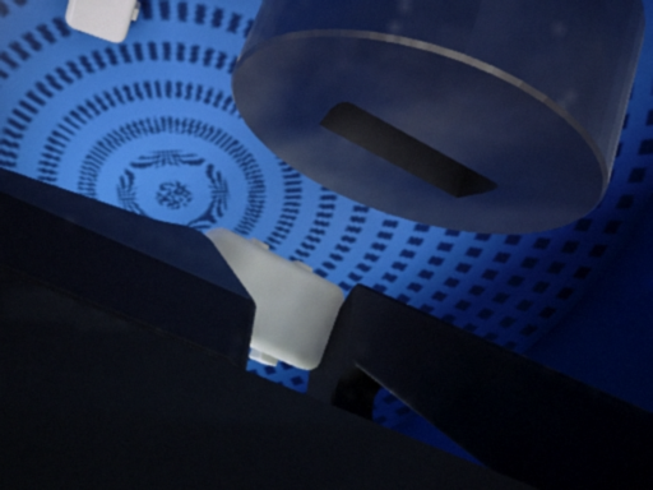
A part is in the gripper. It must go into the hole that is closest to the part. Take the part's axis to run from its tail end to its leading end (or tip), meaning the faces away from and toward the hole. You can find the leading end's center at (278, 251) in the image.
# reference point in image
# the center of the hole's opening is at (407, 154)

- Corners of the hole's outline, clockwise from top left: (313, 121), (344, 99), (502, 186), (461, 200)
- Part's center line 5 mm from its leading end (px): (266, 282)
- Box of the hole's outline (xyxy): [313, 99, 502, 200]
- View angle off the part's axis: 76°
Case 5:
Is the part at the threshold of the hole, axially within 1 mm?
No
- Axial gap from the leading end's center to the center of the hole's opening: 19.9 mm
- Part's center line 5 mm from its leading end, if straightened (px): (267, 282)
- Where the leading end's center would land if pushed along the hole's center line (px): (322, 136)
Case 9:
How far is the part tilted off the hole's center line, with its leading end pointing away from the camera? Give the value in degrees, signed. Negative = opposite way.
0
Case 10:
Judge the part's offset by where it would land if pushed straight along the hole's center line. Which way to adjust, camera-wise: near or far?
Near.
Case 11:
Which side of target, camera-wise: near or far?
Far.
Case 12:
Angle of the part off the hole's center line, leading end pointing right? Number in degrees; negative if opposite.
+1
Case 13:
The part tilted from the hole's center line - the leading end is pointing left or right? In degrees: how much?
1° right
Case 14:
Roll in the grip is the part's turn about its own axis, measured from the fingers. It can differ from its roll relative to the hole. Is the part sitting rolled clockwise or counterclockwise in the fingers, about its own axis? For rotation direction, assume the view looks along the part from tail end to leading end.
Clockwise
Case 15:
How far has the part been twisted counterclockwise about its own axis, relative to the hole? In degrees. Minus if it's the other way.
-7
